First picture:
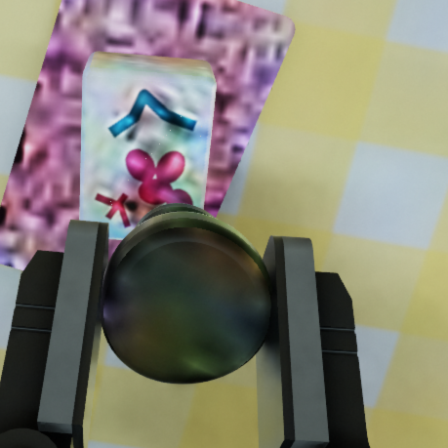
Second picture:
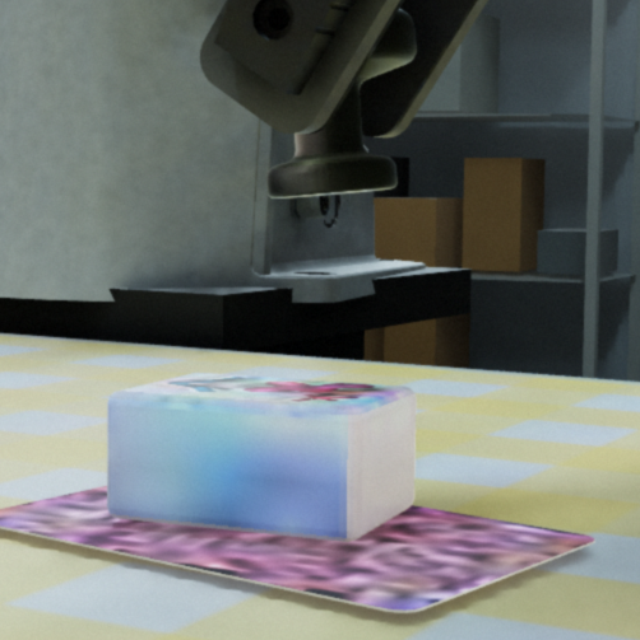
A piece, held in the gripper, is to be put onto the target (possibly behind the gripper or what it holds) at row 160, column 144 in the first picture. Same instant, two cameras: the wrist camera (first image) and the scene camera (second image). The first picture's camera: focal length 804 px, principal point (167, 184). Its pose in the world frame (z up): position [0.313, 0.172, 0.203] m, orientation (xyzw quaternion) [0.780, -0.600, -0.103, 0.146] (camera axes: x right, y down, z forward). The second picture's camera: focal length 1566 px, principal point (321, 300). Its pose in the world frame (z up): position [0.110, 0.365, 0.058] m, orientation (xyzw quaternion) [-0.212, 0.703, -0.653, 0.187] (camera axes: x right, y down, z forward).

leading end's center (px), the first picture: (180, 251)
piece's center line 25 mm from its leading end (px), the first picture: (183, 299)
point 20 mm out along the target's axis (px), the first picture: (143, 191)
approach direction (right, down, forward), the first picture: [-0.01, -0.35, 0.94]
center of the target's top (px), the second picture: (265, 388)
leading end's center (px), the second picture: (332, 193)
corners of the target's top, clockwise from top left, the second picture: (103, 391), (189, 370), (420, 385), (356, 409)
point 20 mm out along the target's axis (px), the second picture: (266, 264)
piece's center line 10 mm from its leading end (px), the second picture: (327, 132)
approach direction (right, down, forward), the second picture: [-0.01, 1.00, 0.08]
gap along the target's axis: 31.5 mm
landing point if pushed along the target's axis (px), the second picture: (330, 385)
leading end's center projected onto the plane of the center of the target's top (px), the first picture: (176, 194)
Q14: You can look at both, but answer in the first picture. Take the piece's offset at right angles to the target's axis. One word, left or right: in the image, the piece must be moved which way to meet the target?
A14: left
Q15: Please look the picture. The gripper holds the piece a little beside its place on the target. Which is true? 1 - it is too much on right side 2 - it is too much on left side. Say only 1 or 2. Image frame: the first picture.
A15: 1
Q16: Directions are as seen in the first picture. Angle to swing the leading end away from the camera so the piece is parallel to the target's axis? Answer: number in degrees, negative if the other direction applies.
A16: -5.8
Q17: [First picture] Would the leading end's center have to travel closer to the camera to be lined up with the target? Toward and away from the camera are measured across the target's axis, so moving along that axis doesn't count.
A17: yes
